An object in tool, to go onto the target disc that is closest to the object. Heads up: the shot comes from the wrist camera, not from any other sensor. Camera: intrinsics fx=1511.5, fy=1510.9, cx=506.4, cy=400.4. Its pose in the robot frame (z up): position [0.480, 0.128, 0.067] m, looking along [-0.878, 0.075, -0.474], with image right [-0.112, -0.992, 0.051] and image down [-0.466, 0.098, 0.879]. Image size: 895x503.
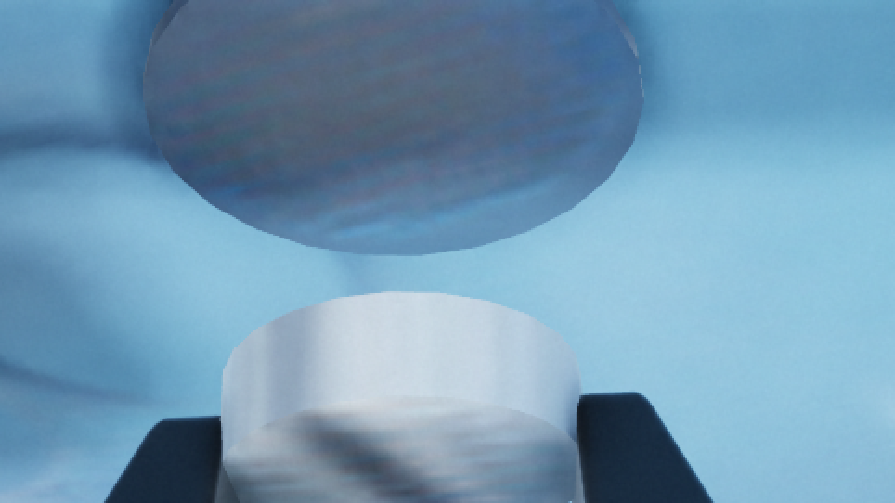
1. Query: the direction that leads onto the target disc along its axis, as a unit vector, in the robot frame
[0.00, 0.00, -1.00]

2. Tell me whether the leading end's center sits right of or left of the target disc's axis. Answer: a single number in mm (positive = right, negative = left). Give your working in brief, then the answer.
Leading end at (403, 385), target disc at (395, 118)
Gap along the axis ≈ 17.4 mm
Pushed straight on, it lands at (398, 137)
Its miss has a component of 1.7 px right
Scale that way ≈ 16.42 px/mm
Offset = 1.7 / 16.42 = 0.1 mm
Answer: 0.1

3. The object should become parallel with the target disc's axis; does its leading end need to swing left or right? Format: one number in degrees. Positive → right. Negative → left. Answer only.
0

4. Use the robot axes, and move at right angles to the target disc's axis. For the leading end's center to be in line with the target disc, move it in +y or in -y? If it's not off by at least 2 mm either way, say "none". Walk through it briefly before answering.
Move right ≈ -0.1 mm, along [-0.16, -0.99, 0.00]
Move away from the camera ≈ -1.9 mm, along [-0.99, 0.16, 0.00]
y: -0.1 × -0.99 + -1.9 × 0.16 = -0.2 mm
Answer: none

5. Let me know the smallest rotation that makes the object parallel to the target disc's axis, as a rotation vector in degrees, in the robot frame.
[0, 1, 0]

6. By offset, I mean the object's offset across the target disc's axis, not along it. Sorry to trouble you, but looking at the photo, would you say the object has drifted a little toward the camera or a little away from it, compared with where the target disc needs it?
away

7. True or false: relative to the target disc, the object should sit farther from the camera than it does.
False

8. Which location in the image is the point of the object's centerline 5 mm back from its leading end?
(404, 465)

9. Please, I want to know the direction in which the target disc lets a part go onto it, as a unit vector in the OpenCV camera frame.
[-0.05, -0.88, 0.47]

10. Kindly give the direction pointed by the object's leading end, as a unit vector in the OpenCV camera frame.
[-0.05, -0.89, 0.46]
